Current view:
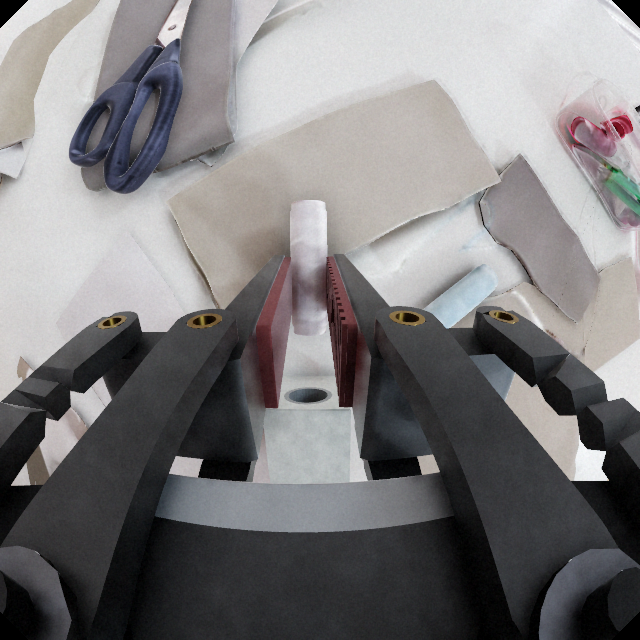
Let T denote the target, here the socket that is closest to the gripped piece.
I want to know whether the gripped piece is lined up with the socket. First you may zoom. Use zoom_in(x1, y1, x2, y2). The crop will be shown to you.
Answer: zoom_in(180, 210, 420, 450)
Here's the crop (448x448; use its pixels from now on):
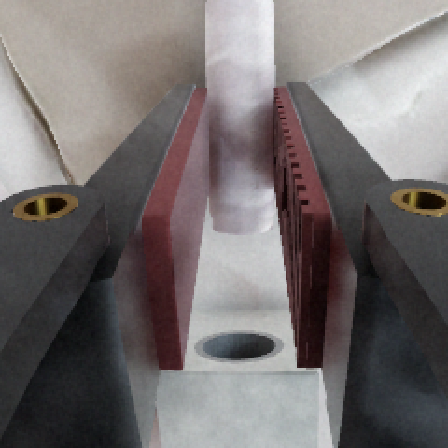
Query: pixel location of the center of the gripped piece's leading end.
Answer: (242, 227)
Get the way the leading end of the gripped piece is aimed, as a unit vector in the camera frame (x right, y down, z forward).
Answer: [0.01, 0.98, 0.19]
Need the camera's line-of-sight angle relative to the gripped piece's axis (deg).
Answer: 76.5
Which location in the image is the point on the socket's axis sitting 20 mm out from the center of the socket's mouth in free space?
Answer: (236, 261)
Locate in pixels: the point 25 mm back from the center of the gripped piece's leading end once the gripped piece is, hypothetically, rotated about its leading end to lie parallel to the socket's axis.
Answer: (239, 118)
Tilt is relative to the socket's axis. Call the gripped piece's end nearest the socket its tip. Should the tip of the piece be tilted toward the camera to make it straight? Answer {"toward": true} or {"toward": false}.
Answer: {"toward": true}
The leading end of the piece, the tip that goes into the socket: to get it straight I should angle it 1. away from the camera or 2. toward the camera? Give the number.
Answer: 2
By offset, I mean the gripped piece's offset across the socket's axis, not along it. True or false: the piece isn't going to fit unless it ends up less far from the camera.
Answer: True
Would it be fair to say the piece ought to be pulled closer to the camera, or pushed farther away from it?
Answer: pulled
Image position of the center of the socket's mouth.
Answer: (239, 345)
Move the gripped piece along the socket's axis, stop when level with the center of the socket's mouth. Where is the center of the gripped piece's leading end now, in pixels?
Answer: (245, 337)
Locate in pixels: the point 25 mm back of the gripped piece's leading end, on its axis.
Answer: (240, 118)
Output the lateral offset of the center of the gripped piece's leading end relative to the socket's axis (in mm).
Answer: 6
